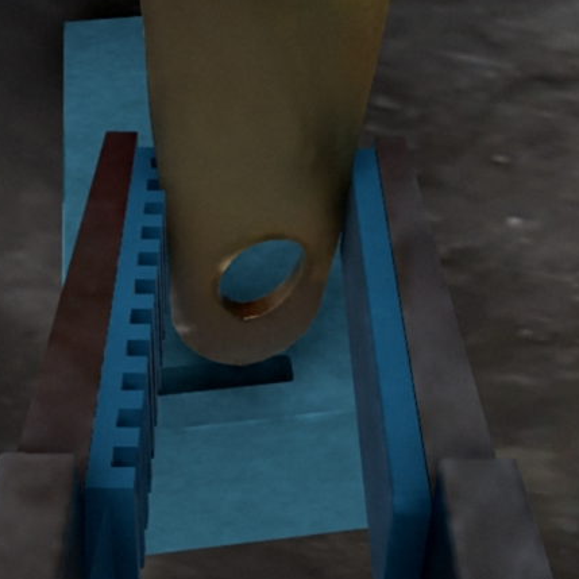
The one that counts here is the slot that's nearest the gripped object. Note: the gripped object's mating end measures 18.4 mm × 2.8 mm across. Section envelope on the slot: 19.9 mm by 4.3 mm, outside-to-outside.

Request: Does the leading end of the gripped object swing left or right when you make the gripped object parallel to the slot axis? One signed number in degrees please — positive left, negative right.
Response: -2

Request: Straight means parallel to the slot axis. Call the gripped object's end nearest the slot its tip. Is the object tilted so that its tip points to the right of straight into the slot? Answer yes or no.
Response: no

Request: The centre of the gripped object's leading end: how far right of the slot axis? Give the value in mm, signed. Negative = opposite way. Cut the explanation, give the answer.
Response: 3.2

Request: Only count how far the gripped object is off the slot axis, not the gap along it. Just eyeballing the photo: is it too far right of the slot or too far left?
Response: It's too far right.

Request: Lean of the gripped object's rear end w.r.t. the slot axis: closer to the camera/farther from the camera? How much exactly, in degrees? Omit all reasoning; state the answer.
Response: 0°

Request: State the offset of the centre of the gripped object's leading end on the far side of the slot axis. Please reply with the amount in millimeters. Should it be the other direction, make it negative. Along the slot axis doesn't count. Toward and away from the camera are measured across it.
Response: -2.5

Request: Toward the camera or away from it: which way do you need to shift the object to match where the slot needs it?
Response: Away

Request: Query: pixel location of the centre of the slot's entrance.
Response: (219, 375)

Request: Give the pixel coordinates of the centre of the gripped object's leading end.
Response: (242, 357)

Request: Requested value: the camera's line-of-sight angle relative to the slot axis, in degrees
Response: 34

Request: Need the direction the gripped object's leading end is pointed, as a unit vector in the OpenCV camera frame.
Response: [-0.04, 0.74, 0.67]

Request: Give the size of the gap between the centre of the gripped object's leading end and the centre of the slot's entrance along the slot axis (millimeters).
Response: 7.7

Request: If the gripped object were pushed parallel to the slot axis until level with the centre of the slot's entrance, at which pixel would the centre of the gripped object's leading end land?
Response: (243, 390)
